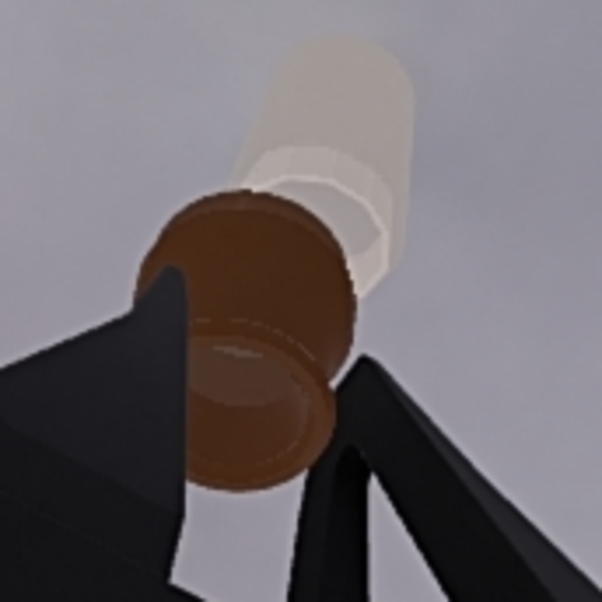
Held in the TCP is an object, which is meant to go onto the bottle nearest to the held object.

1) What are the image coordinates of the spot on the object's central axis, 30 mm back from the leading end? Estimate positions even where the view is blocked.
(230, 397)

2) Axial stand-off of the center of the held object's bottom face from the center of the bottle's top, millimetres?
18 mm

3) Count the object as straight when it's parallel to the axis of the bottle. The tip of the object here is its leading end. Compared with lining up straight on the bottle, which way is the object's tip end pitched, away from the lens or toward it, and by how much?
Away from the lens, 5°

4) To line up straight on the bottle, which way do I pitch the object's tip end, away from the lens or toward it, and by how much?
Toward the lens, 5°

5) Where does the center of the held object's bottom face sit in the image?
(249, 276)

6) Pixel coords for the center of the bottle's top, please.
(307, 242)

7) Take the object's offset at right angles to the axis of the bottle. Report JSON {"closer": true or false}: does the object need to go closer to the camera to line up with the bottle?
{"closer": false}

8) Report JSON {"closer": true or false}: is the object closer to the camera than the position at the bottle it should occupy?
{"closer": true}

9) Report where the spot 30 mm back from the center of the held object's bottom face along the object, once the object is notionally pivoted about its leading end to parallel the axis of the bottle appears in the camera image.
(209, 403)

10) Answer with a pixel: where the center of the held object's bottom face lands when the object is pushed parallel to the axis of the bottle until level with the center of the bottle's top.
(267, 219)

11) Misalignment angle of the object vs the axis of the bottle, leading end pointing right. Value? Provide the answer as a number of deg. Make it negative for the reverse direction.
-6

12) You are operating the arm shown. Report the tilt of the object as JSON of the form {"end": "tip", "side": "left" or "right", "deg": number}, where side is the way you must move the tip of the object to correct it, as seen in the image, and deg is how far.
{"end": "tip", "side": "right", "deg": 6}
